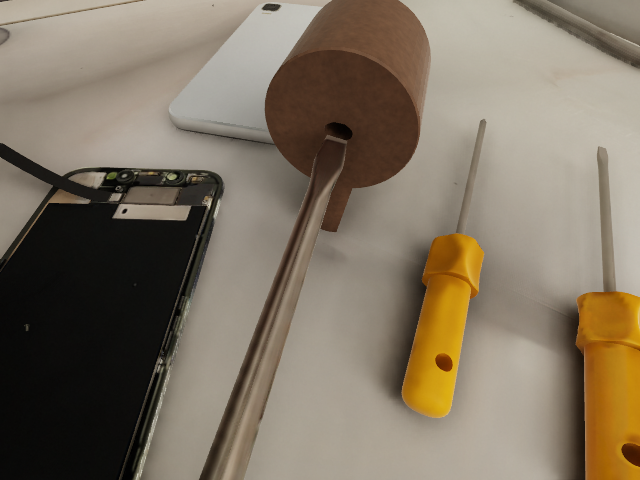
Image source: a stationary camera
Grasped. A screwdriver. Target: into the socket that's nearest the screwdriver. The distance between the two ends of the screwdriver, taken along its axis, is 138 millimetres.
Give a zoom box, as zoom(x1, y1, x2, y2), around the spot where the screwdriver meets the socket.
zoom(270, 90, 390, 210)
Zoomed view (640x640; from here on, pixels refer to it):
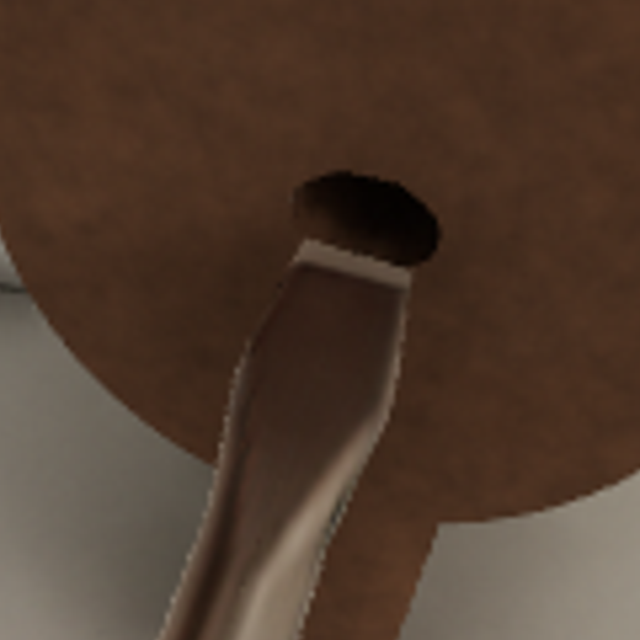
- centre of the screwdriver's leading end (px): (357, 261)
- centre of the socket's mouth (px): (364, 222)
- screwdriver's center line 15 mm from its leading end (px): (293, 449)
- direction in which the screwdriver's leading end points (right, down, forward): [0.22, -0.76, 0.61]
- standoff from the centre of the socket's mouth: 4 mm
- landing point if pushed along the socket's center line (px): (374, 217)

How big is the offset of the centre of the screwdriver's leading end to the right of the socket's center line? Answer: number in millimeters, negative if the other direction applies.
0

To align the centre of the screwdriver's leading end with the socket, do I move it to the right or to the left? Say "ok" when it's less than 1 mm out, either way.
ok

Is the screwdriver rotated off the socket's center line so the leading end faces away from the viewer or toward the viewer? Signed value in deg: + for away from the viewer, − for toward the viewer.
4

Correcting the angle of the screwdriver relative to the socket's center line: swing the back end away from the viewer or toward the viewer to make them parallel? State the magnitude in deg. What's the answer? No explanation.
4° away

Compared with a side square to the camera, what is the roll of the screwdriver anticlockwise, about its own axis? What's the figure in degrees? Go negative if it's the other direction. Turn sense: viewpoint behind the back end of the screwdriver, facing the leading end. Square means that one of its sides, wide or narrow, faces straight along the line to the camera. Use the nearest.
3
